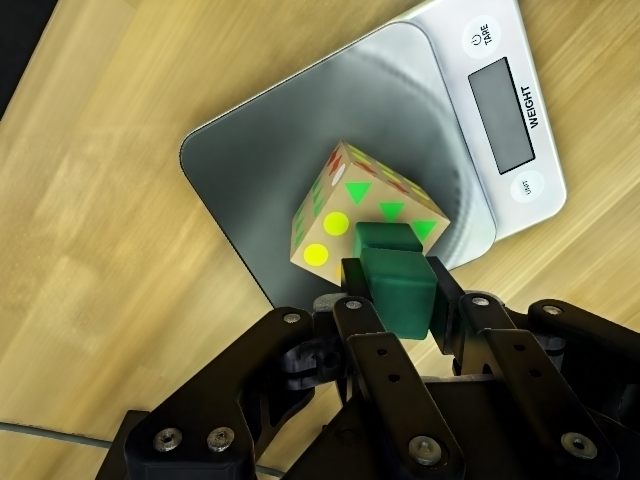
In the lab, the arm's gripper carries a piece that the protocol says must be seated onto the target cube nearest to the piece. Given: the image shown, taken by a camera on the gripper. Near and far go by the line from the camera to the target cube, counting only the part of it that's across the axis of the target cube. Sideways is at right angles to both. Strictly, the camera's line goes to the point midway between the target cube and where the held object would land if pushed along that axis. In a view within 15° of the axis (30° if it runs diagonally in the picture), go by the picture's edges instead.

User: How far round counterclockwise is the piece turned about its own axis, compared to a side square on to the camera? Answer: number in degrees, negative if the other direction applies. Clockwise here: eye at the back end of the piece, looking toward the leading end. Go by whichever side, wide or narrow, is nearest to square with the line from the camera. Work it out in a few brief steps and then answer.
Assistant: Across its leading end, its midline runs from (356, 273) to (416, 278)
Square to the camera, that would run from (357, 286) to (416, 265)
So it's rolled about 28° clockwise
Answer: -28
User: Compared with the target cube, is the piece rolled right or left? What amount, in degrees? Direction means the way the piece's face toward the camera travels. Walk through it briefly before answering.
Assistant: Across its leading end, its midline runs from (356, 273) to (416, 278)
Matched to the target cube, that would run from (356, 275) to (417, 277)
So it's rolled about 4° right
Answer: right, 4°
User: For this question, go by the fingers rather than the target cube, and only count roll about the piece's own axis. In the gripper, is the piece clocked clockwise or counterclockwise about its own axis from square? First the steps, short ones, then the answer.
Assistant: Across its leading end, its midline runs from (356, 273) to (416, 278)
Square in the fingers, that would run from (355, 277) to (417, 275)
So it's rolled about 7° clockwise
Answer: clockwise
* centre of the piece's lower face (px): (386, 276)
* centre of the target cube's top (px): (390, 272)
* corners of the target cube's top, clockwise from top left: (362, 243), (424, 245), (415, 298), (357, 297)
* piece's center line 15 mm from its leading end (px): (393, 295)
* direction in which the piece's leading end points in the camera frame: [-0.03, -0.40, 0.91]
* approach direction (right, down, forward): [-0.04, -0.41, 0.91]
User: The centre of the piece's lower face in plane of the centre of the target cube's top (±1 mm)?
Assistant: no
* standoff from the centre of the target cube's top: 2.9 mm
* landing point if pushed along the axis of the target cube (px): (385, 272)
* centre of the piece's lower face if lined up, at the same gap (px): (391, 275)
